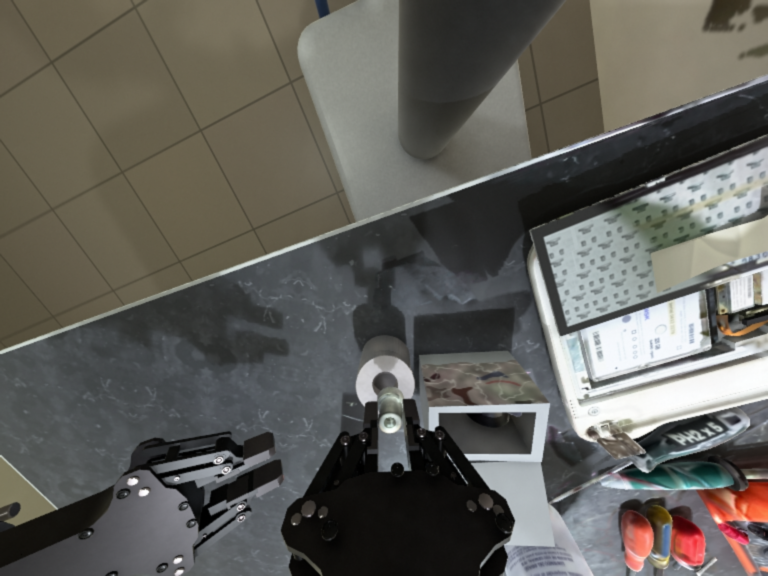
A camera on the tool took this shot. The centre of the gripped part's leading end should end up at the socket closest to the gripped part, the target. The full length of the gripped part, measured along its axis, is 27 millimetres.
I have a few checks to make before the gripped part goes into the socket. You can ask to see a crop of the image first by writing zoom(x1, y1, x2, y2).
zoom(340, 340, 440, 440)
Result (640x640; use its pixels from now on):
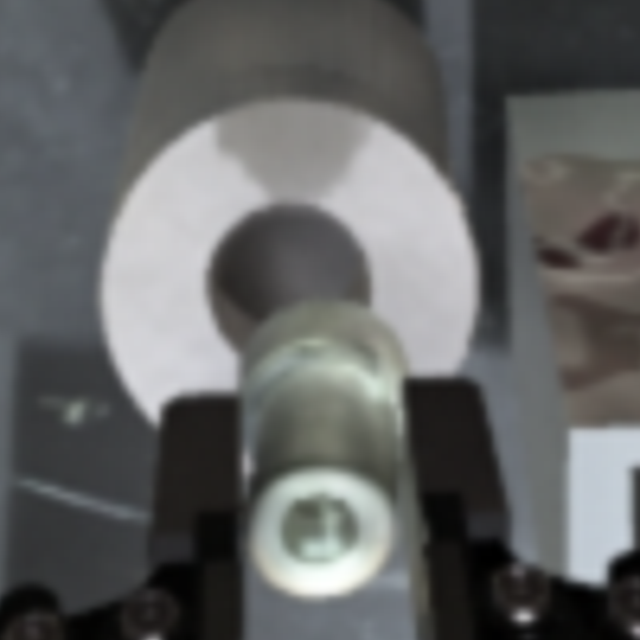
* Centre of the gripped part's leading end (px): [324, 375]
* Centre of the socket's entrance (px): [290, 288]
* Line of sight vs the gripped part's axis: 36°
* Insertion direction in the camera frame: [-0.04, 0.02, 1.00]
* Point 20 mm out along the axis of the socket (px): [298, 351]
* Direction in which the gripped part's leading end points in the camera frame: [-0.04, -0.21, 0.98]
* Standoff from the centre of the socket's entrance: 20.5 mm
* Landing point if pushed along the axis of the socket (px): [312, 308]
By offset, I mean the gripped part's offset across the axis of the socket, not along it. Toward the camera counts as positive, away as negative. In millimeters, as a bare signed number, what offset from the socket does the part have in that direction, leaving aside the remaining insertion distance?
-3.0
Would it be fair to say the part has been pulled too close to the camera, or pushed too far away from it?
pushed
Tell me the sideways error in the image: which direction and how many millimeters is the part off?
Right, 2.5 mm
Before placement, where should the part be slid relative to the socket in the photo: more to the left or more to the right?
It should be slid more to the left.
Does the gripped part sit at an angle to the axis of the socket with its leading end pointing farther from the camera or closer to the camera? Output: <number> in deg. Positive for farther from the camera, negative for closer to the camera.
-13
